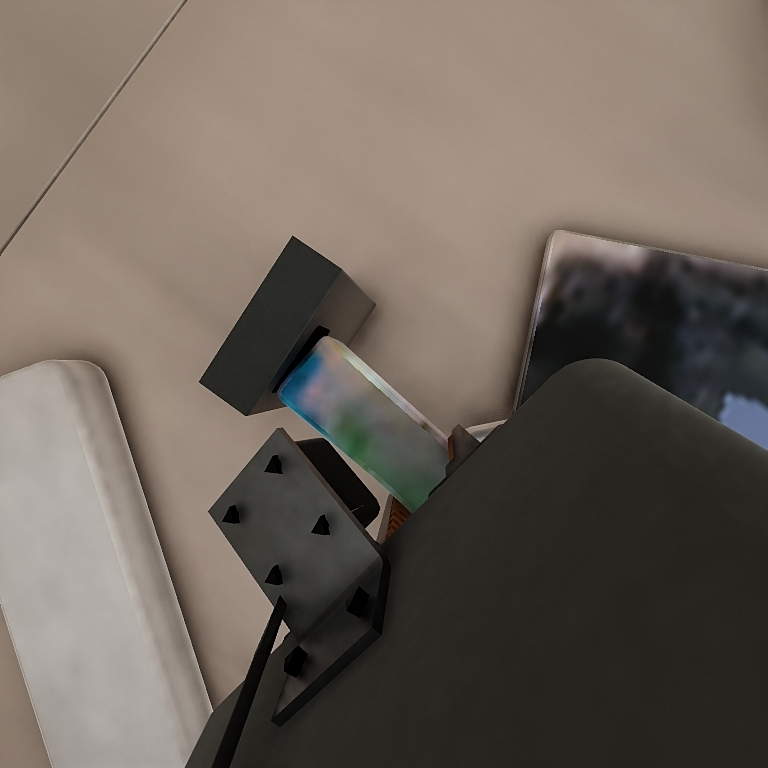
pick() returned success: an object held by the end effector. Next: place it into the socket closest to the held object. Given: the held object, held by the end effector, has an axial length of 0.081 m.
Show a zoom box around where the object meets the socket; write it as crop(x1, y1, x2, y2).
crop(220, 190, 510, 480)
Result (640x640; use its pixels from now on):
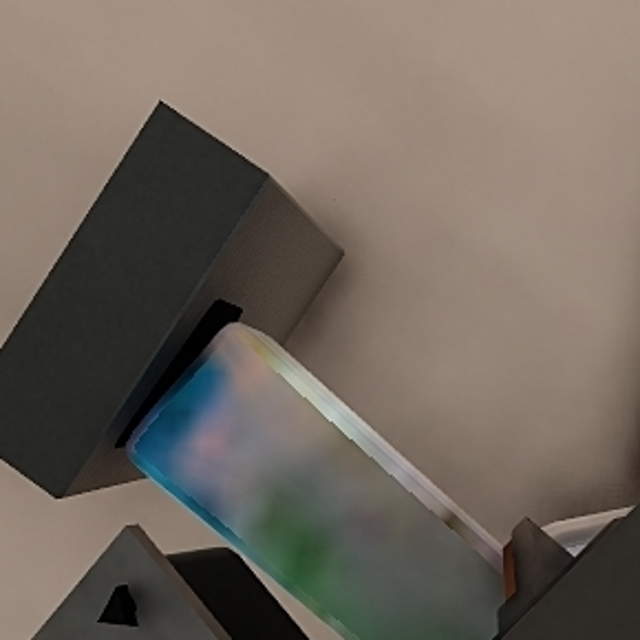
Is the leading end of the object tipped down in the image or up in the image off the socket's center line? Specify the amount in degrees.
up, 6°
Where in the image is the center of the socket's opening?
[182, 374]
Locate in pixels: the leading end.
[189, 381]
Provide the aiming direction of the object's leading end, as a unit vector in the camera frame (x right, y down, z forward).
[-0.76, -0.65, 0.08]
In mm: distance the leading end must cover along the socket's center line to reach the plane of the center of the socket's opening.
2.3 mm
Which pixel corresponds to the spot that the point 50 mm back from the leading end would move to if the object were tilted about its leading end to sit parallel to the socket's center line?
[418, 543]
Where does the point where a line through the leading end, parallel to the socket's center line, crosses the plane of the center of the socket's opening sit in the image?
[179, 374]
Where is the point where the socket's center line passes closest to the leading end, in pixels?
[192, 381]
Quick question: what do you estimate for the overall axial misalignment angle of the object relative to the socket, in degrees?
6°
